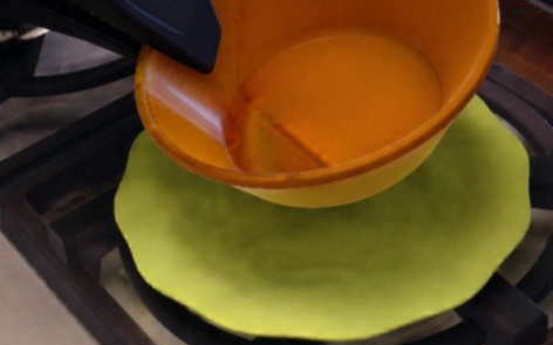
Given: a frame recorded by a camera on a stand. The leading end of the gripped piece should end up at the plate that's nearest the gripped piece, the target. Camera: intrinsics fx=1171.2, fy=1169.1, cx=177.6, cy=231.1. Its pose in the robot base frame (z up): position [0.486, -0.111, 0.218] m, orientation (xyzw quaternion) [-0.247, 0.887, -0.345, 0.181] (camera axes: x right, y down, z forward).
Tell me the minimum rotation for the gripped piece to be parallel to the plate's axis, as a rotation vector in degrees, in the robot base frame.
[10, -4, 0]
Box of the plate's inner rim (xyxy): [167, 73, 507, 302]
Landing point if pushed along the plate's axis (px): [336, 165]
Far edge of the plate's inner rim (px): [325, 73]
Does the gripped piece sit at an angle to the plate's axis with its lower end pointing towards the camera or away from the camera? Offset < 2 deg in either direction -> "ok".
Away
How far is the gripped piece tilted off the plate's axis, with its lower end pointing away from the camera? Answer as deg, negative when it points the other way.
6
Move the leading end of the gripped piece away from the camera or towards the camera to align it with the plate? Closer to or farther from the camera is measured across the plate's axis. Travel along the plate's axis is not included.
Towards
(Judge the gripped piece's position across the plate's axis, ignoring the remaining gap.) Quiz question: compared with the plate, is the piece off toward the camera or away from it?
Away from it
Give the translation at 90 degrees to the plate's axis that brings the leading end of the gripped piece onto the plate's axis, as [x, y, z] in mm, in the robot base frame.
[-1.5, 3.8, 0.0]
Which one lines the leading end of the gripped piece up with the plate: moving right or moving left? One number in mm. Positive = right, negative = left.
-0.8
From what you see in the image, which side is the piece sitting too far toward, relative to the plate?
The right
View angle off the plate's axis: 47 deg
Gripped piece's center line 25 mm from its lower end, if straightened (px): [325, 30]
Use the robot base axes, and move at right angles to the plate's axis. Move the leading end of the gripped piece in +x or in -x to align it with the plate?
-x
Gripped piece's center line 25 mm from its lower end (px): [309, 40]
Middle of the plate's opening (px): [333, 177]
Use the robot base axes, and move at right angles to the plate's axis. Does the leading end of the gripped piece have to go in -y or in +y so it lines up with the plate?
+y
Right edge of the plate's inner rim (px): [507, 163]
